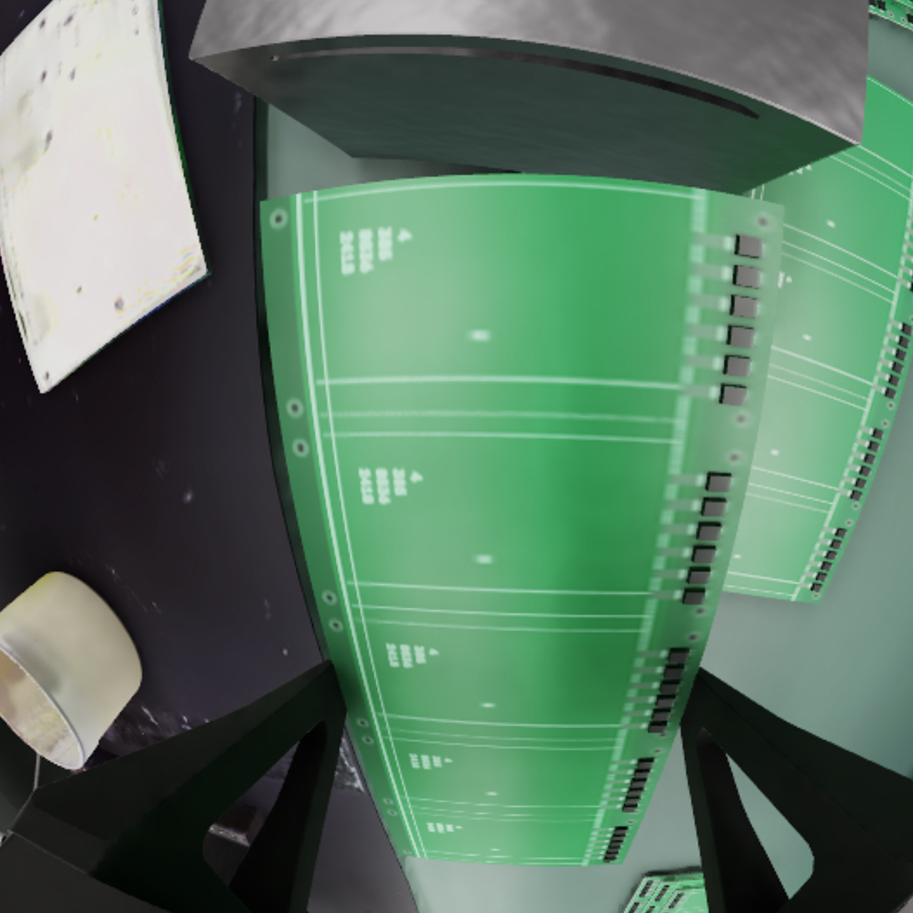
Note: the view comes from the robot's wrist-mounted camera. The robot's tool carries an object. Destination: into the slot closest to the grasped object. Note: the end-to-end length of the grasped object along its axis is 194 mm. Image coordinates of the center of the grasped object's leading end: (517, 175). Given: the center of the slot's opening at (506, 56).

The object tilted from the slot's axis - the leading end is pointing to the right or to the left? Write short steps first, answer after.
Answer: Leading end at (517, 175)
50 mm back along its center line: (514, 490)
If it were straight, that would be at (463, 493)
The difference has a component of 51.5 px to the right
At about 6.11 px/mm, that's 51.5 / 6.11 = 8.4 mm
Its rear end leans asin(8.4 / 50) = 10° that way, so its leading end points to the left
Final answer: Left
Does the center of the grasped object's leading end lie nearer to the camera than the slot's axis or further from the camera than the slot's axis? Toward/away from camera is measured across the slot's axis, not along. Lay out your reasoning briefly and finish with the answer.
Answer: Leading end at (517, 175), slot at (506, 56)
Gap along the axis ≈ 22.0 mm
Pushed straight in, it lands at (544, 49)
Its miss has a component of 12.9 px nearer to the camera
Scale that way ≈ 2.69 px/mm
Offset = 12.9 / 2.69 = 4.8 mm
Final answer: Nearer
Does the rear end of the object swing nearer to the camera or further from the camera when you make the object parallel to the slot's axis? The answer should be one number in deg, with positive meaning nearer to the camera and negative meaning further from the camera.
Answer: 3
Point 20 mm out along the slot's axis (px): (483, 164)
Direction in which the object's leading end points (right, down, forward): [0.01, -0.87, -0.49]
